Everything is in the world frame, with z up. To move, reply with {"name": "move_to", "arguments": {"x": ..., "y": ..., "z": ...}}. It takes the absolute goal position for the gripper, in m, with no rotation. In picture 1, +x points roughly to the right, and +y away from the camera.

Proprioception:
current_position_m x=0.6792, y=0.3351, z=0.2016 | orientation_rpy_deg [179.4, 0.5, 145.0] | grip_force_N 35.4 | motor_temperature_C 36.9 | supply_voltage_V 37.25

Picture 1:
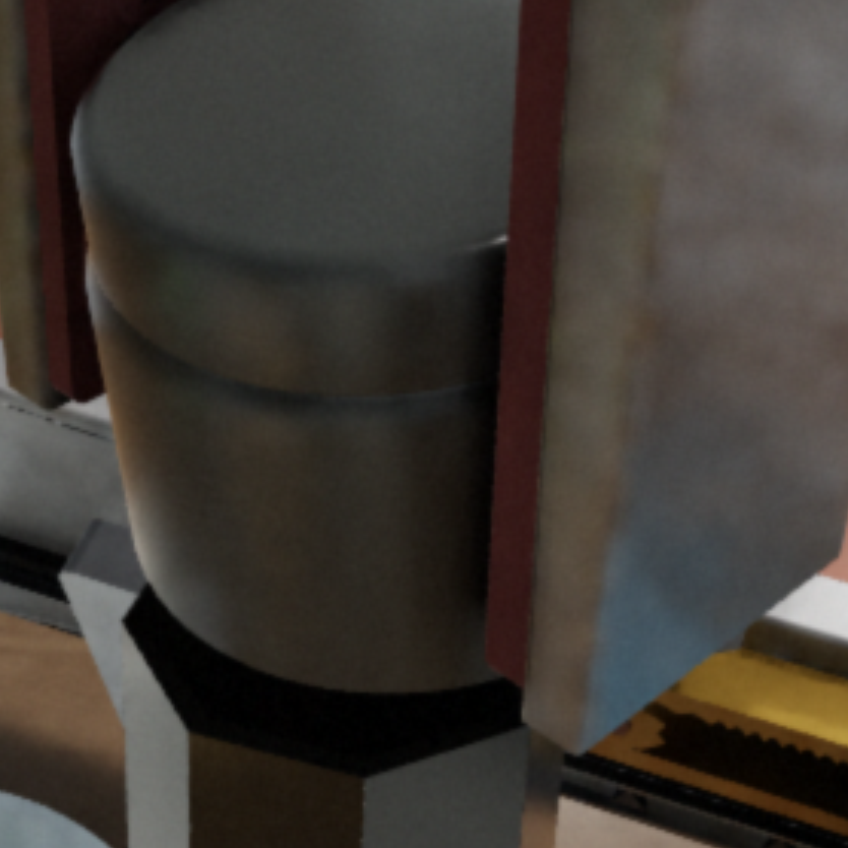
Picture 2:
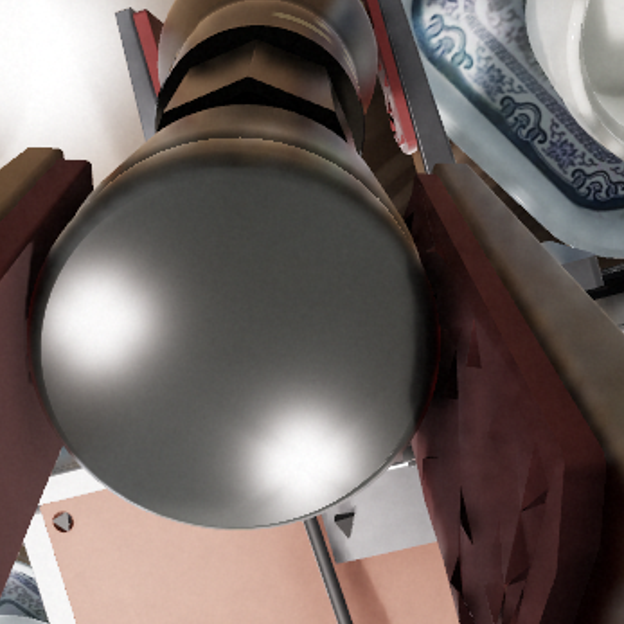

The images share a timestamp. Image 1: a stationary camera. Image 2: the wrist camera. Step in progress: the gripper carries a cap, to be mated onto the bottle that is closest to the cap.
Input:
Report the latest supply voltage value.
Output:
37.25 V
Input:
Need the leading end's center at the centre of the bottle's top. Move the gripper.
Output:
{"name": "move_to", "arguments": {"x": 0.6767, "y": 0.3316, "z": 0.1946}}
